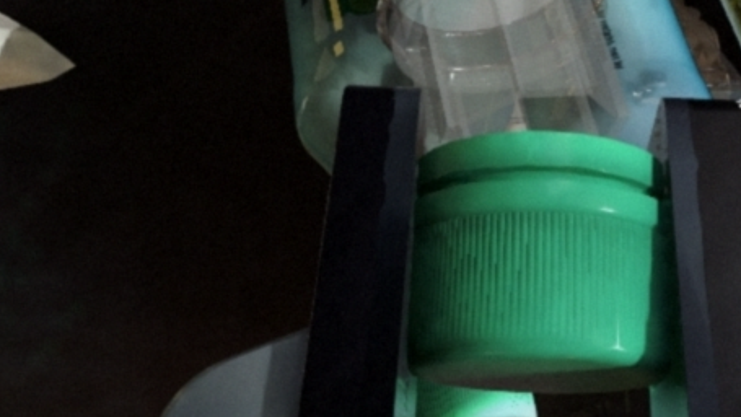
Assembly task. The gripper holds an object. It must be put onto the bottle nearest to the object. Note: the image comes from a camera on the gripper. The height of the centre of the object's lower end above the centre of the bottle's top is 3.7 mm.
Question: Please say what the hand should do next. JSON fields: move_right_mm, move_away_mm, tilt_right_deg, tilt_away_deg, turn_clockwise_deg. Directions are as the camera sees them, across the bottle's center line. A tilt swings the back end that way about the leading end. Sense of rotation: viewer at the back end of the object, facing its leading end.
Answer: {"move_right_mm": 0.1, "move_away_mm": 0.1, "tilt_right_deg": 15, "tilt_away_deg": -7, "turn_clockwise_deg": 0}
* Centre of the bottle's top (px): (531,142)
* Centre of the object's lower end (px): (539,174)
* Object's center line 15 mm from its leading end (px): (538,331)
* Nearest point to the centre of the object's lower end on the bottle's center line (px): (540,174)
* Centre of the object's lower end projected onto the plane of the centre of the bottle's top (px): (530,141)
